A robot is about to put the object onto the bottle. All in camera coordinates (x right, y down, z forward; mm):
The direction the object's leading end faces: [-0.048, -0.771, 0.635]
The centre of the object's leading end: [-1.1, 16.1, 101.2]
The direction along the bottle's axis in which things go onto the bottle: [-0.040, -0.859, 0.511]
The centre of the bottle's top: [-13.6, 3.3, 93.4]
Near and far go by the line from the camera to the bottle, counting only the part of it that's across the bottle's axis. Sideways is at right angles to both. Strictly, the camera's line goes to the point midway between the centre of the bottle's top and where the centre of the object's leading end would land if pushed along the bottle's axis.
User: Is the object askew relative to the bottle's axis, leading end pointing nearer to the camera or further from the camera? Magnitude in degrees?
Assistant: further, 8.7 deg
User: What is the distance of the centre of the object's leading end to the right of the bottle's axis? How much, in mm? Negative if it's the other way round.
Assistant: 13.1
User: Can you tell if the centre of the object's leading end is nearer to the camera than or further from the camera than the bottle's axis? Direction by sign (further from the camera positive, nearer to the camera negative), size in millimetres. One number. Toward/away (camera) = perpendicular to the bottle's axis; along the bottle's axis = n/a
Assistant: 12.4
